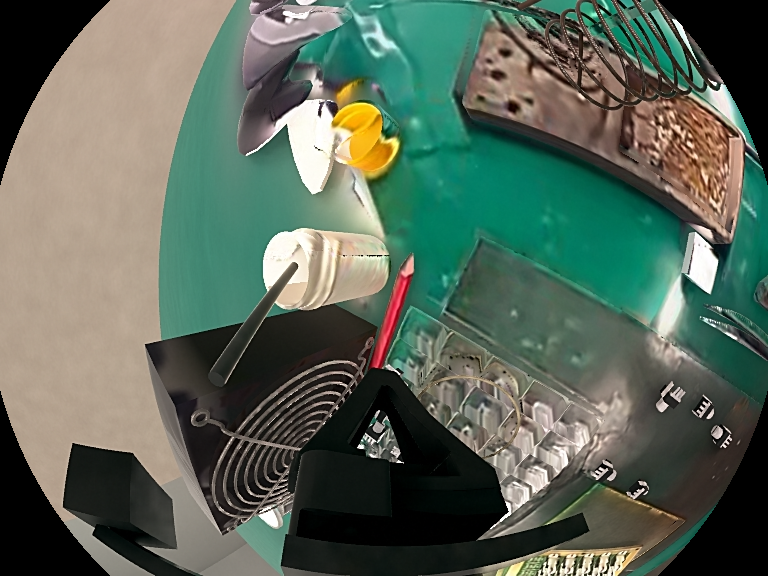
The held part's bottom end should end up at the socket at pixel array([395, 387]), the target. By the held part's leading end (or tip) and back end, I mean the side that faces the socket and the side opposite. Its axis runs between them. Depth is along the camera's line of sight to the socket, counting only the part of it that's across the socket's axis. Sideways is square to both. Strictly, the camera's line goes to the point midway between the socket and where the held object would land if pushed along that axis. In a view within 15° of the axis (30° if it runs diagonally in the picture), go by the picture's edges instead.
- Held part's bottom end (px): (398, 376)
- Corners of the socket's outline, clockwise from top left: (385, 364), (418, 387), (405, 409), (374, 387)
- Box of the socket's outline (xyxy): [374, 364, 418, 409]
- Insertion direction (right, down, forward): [0.51, -0.11, 0.86]
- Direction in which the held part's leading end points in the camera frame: [0.62, -0.13, 0.77]
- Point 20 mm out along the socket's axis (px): (377, 402)
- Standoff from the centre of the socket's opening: 3.8 mm
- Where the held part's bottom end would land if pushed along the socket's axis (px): (401, 373)
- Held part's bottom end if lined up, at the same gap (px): (392, 390)
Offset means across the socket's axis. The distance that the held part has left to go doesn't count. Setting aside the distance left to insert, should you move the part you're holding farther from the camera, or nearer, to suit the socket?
Farther
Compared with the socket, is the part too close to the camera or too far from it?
Too close
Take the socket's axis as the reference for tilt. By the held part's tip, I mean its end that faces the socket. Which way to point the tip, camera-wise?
Away from the camera.
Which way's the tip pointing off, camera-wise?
Toward the camera.
